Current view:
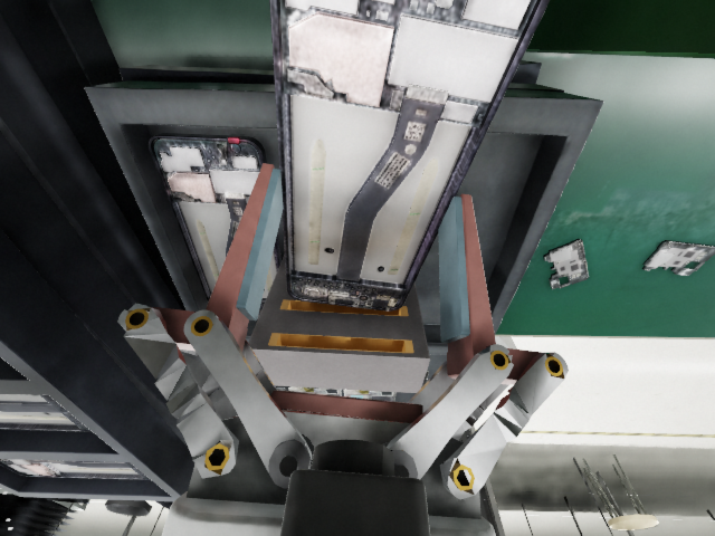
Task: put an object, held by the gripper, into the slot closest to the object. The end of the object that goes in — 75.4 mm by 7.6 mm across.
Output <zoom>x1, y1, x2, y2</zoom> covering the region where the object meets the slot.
<zoom>60, 0, 500, 440</zoom>
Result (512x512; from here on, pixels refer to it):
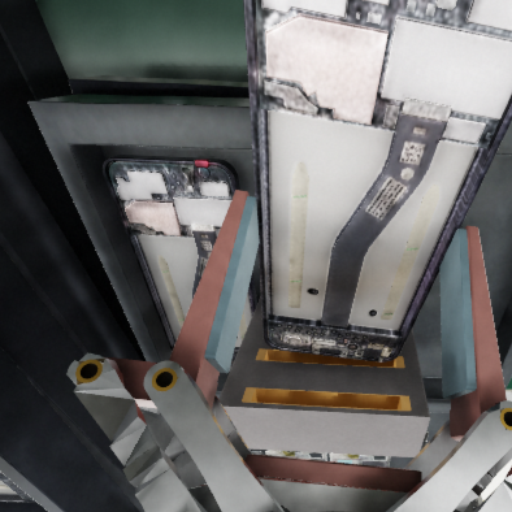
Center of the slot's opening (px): (330, 358)
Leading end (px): (330, 351)
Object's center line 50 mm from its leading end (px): (343, 291)
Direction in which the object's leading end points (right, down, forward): [-0.15, 0.65, 0.75]
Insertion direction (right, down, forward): [-0.05, 0.80, 0.60]
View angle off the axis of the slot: 45°
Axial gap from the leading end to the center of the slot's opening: 5.6 mm
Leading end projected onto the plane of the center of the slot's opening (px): (330, 358)
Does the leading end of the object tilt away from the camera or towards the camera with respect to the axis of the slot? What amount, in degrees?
Away, 12°
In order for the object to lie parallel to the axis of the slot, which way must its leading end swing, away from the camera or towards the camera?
Towards
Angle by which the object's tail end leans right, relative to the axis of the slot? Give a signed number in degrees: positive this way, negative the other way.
6
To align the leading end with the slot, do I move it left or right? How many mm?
0.0 mm
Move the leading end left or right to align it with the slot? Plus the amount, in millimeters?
0.0 mm
